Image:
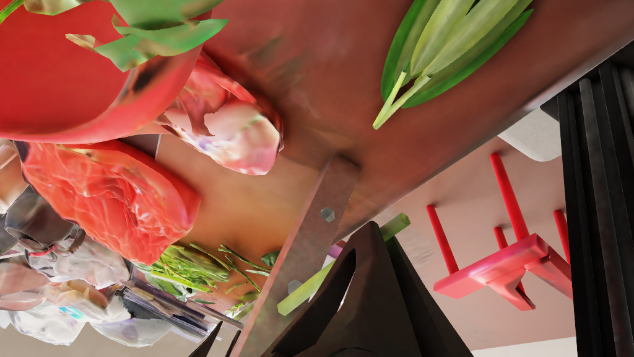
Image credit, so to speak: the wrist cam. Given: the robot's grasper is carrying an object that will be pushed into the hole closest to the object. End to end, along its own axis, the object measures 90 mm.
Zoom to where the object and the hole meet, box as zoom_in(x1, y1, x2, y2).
zoom_in(220, 257, 320, 357)
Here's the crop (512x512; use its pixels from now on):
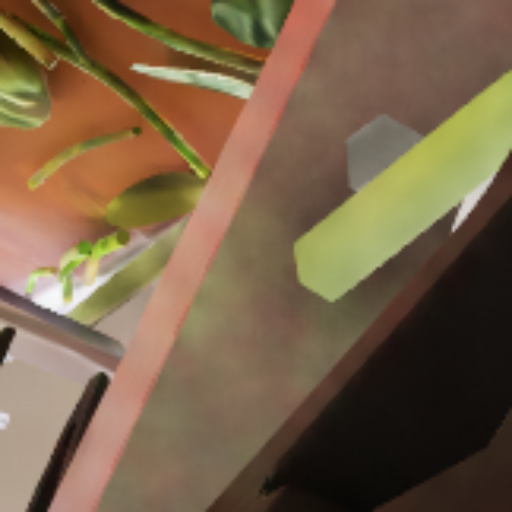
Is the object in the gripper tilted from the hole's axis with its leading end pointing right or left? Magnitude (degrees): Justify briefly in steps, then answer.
Leading end at [324, 264]
30 mm back along its center line: [493, 138]
If it were straight, that would be at [426, 194]
The difference has a component of 72.0 px right
At about 10.15 px/mm, that's 72.0 / 10.15 = 7.1 mm
Its tail end leans asin(7.1 / 30) = 14° that way, so its leading end points left
Final answer: left, 14°
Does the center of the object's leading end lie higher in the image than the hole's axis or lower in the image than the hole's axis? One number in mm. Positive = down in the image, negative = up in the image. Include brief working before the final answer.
Leading end at [324, 264], hole at [388, 162]
Gap along the axis ≈ 9.6 mm
Pushed straight in, it lands at [296, 283]
Its miss has a component of 129.0 px down in the image
Scale that way ≈ 9.41 px/mm
Offset = 129.0 / 9.41 = 13.7 mm
Final answer: 13.7
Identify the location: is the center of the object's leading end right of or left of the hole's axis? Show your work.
Leading end at [324, 264], hole at [388, 162]
Gap along the axis ≈ 9.6 mm
Pushed straight in, it lands at [296, 283]
Its miss has a component of 87.1 px left
Scale that way ≈ 8.76 px/mm
Offset = 87.1 / 8.76 = 9.9 mm
Final answer: left
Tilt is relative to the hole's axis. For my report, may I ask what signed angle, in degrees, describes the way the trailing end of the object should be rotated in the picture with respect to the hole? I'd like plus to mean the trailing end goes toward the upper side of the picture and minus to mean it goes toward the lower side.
-12°
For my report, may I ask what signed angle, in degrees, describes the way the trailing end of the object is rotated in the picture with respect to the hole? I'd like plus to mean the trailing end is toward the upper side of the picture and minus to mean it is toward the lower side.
+12°
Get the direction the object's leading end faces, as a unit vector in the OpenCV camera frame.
[-0.58, 0.58, 0.57]
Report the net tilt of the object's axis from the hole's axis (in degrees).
18°
